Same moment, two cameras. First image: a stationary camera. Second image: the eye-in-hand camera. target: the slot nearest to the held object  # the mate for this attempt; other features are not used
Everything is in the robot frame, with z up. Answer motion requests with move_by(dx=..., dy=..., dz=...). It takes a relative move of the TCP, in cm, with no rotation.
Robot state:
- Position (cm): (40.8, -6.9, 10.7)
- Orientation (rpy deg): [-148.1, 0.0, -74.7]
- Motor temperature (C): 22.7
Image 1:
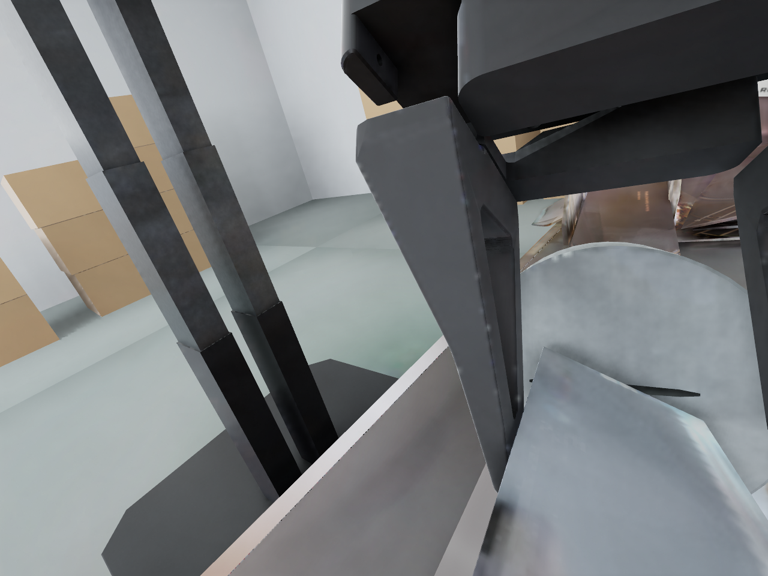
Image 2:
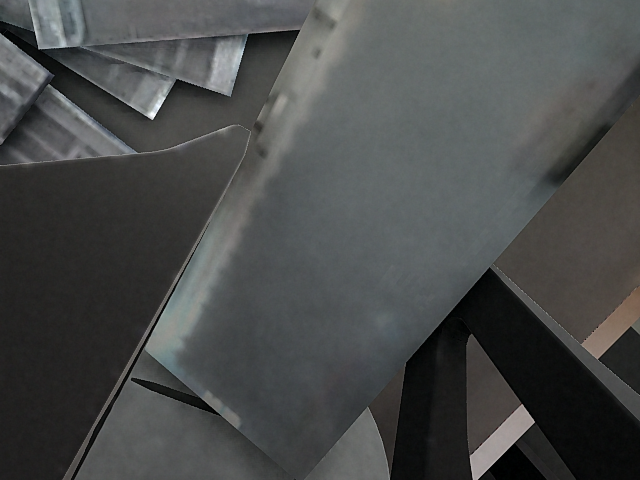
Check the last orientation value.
[-148.1, 0.0, -74.7]
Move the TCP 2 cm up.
move_by(dx=0.0, dy=0.0, dz=2.0)
